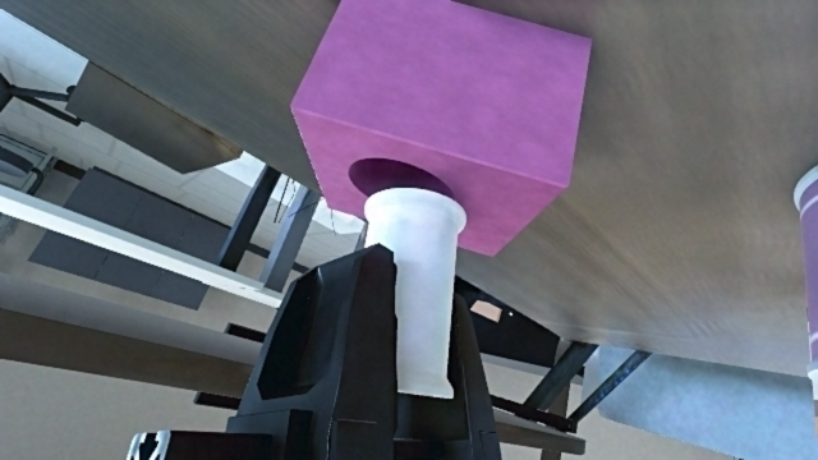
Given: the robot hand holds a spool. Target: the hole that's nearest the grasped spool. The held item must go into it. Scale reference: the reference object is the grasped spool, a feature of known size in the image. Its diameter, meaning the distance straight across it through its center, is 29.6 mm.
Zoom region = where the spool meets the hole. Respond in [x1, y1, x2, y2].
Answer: [320, 80, 620, 380]
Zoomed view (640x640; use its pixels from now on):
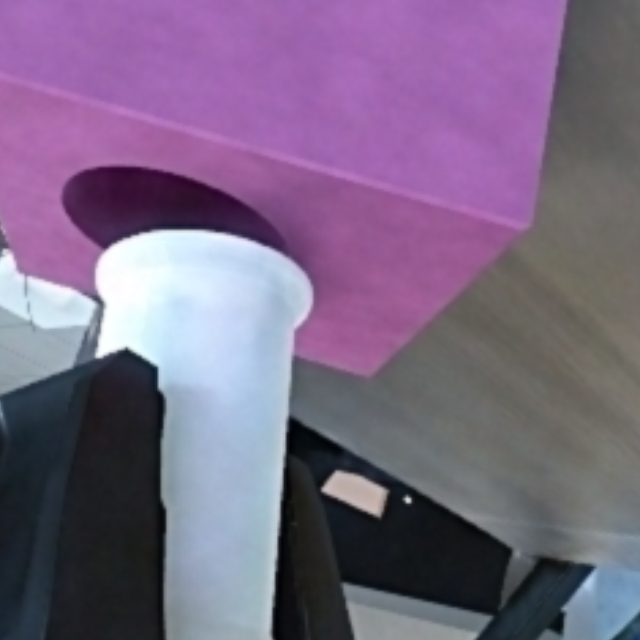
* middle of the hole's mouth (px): [174, 234]
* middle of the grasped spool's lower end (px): [204, 285]
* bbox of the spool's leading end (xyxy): [97, 228, 312, 330]
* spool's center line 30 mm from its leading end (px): [175, 504]
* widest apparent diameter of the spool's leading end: 217 px
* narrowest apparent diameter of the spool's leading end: 99 px
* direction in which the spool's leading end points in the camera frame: [0.12, -0.90, 0.41]
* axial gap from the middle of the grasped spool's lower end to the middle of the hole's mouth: 5.9 mm
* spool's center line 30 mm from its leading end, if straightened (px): [138, 499]
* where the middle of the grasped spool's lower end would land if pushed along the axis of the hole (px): [215, 248]
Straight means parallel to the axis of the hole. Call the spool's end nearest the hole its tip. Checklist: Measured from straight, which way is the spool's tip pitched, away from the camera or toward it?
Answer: The tip is pitched 5° away from the camera.
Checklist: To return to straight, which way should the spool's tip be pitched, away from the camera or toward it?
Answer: The tip should be pitched 5° toward the camera.
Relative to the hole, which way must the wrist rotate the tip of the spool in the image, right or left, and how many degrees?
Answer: Right, 8 degrees
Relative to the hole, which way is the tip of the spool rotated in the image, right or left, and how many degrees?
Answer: Left, 8 degrees
